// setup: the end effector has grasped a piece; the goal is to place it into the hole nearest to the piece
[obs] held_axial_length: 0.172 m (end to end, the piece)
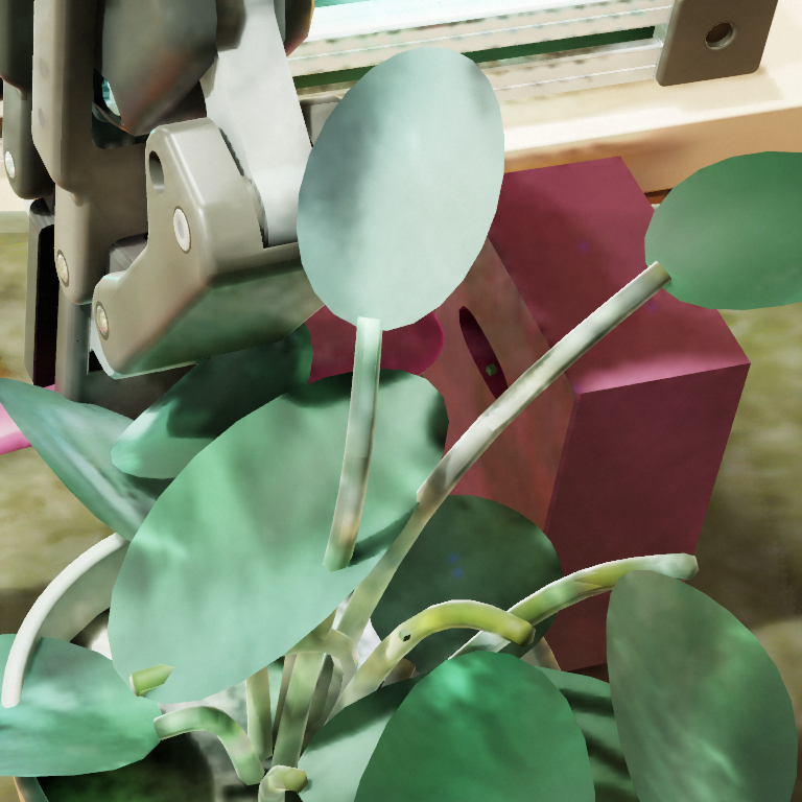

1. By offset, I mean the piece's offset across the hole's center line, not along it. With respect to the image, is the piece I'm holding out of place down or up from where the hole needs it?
up
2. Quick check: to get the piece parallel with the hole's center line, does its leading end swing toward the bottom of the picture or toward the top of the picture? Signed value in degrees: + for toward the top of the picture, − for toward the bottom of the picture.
-5
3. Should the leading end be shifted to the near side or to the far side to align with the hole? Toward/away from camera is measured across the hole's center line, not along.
far side
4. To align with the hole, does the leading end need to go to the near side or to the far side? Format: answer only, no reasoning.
far side
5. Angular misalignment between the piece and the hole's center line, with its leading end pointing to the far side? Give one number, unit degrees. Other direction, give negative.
-6
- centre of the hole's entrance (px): [483, 355]
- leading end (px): [440, 321]
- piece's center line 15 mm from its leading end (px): [357, 342]
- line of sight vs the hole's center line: 69°
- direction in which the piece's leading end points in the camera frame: [0.94, -0.25, 0.22]
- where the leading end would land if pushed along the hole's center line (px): [487, 313]
